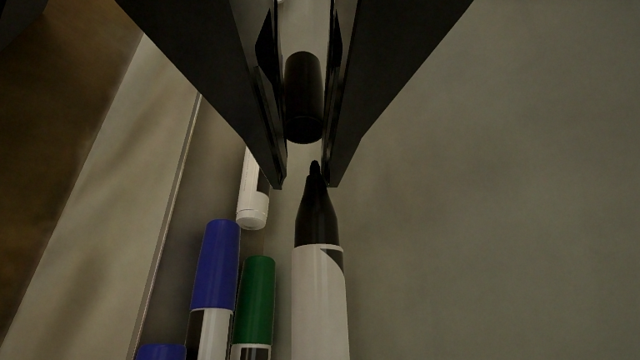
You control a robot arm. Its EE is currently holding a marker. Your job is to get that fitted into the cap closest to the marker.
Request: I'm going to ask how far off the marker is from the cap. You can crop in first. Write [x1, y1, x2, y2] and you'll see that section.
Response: [240, 70, 410, 240]
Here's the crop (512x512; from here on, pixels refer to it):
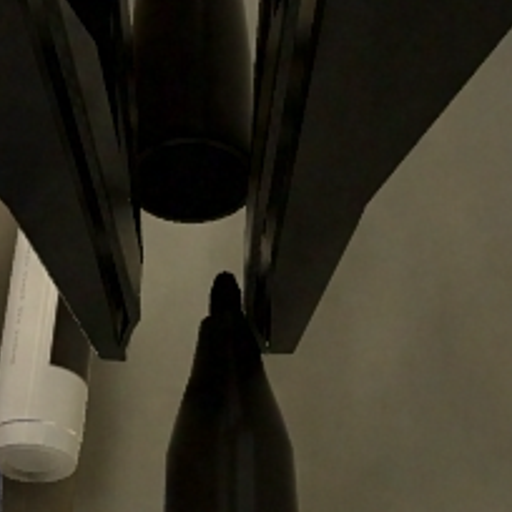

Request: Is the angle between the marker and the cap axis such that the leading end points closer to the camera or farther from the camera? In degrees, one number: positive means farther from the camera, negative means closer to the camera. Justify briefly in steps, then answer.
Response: If it were straight, the marker would be seen about 54° from end-on
It's seen about 62° from end-on
Its tail end leans 62 - 54 = 8° farther from the camera, so its leading end points closer to the camera
Answer: -8

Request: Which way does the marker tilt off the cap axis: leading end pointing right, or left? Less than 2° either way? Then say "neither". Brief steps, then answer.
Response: Leading end at [224, 270]
20 mm back along its center line: [229, 419]
If it were straight, that would be at [227, 410]
The difference has a component of 2.4 px right
At about 8.54 px/mm, that's 2.4 / 8.54 = 0.3 mm
Its tail end leans asin(0.3 / 20) = 1° that way, so its leading end points left
Answer: neither

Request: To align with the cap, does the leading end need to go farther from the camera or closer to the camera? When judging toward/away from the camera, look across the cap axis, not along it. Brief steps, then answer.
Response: Leading end at [224, 270], cap at [191, 182]
Gap along the axis ≈ 11.9 mm
Pushed straight in, it lands at [223, 197]
Its miss has a component of 15.0 px farther from the camera
Scale that way ≈ 4.95 px/mm
Offset = 15.0 / 4.95 = 3.0 mm
Answer: closer

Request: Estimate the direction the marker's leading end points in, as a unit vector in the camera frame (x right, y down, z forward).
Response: [-0.03, -0.91, 0.42]

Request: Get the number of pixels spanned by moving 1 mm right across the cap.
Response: 7.7

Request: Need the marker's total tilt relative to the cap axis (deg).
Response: 7
